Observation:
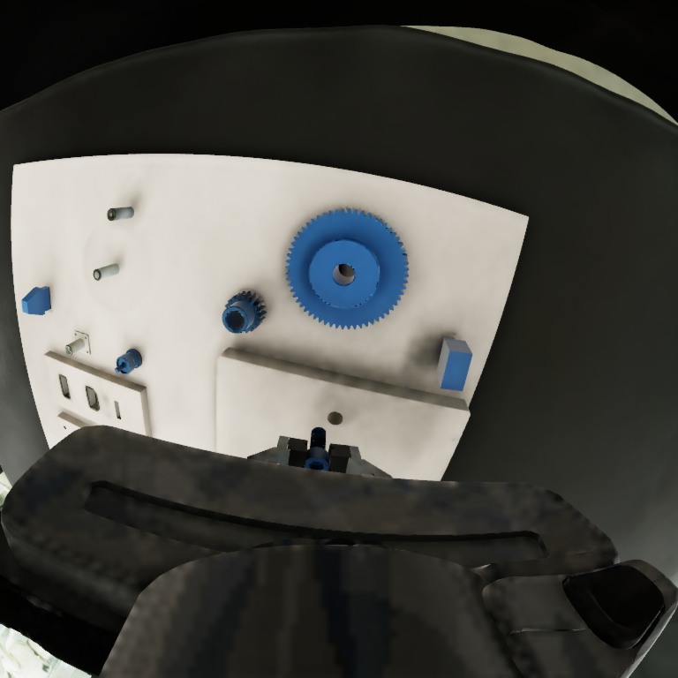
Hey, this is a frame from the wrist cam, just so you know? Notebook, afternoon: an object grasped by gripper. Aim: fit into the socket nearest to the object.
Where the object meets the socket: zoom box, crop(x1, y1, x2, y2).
crop(260, 370, 360, 470)
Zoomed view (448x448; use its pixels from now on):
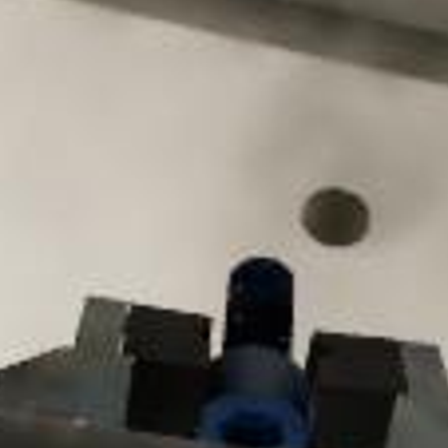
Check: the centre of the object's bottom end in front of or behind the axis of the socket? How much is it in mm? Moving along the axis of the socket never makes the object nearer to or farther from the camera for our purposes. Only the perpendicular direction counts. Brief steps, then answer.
Leading end at [261, 280], socket at [335, 218]
Gap along the axis ≈ 12.9 mm
Pushed straight in, it lands at [278, 222]
Its miss has a component of 19.1 px away from the viewer
Scale that way ≈ 6.26 px/mm
Offset = 19.1 / 6.26 = 3.1 mm
Answer: 3.1 mm behind
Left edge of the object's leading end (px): [228, 274]
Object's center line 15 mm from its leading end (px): [255, 357]
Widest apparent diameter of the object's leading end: 67 px
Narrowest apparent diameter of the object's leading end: 52 px
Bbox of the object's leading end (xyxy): [228, 253, 294, 306]
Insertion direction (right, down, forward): [0.13, -0.35, 0.93]
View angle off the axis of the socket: 35°
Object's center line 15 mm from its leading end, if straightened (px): [238, 355]
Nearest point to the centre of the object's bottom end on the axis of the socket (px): [321, 276]
